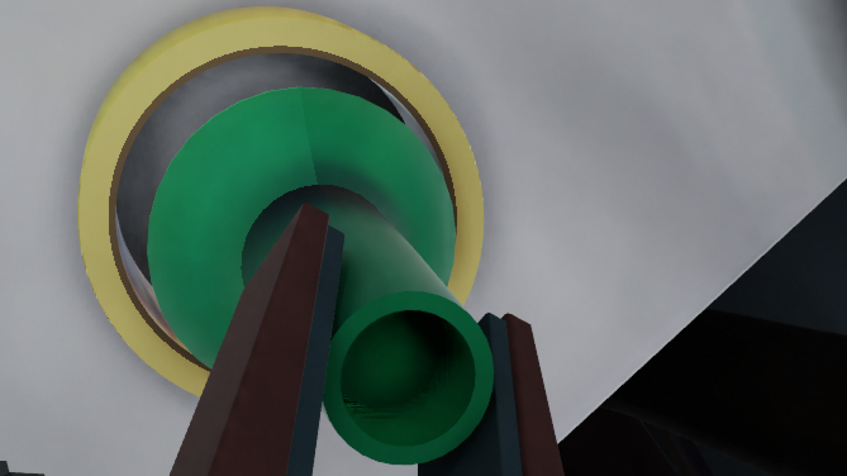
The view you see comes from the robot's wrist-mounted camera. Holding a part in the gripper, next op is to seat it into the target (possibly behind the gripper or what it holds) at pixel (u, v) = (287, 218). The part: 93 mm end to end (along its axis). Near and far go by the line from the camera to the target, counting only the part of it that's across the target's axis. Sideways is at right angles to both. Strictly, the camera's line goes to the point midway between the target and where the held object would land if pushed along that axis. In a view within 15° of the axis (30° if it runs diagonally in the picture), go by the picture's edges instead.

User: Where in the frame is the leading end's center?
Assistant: (302, 240)
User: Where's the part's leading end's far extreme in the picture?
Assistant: (372, 371)
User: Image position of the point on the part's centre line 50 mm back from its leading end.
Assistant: (343, 300)
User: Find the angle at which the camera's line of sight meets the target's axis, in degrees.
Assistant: 15°
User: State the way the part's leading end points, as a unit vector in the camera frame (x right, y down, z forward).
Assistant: [-0.12, -0.04, 0.99]
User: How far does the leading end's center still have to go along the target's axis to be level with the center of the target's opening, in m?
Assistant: Can't tell exactly from nearly end-on: about 0.000 to 0.021 m. A side view would settle it.
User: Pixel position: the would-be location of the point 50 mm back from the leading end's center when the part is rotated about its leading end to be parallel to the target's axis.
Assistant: (341, 313)
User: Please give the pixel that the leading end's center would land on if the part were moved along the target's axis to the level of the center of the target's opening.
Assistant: (299, 234)
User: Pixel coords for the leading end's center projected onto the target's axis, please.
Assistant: (290, 224)
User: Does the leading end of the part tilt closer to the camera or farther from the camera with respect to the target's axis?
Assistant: Farther
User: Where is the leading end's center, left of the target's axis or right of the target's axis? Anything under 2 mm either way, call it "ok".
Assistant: ok
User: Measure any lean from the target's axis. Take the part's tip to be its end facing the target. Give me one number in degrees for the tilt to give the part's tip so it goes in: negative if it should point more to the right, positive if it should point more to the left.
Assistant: -2°
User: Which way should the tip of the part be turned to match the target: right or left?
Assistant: Right
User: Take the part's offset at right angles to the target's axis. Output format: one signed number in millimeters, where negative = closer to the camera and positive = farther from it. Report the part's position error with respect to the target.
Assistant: 5
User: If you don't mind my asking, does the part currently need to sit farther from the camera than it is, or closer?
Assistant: closer
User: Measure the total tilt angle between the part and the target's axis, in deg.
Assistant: 3°
